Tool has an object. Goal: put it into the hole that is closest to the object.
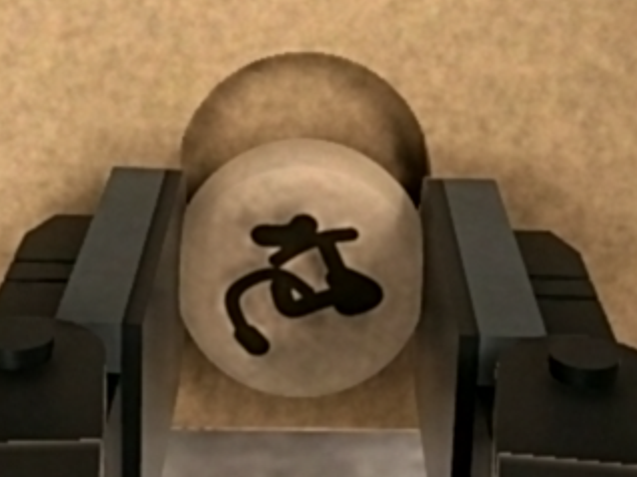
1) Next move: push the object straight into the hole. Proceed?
Not yet. Tilt the object's rear end 8° up in the image, pivoting on its leading end. Move the object 7 mm up in the image. Then slide it straight in.
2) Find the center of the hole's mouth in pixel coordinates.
[304, 178]
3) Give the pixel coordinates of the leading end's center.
[301, 246]
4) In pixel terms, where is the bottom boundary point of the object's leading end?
[301, 354]
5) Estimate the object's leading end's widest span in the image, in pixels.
237 px
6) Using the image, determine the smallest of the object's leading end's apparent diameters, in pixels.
219 px
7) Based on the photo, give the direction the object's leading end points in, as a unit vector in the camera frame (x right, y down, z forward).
[0.00, -0.24, 0.97]
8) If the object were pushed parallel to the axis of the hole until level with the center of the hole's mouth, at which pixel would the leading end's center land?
[301, 242]
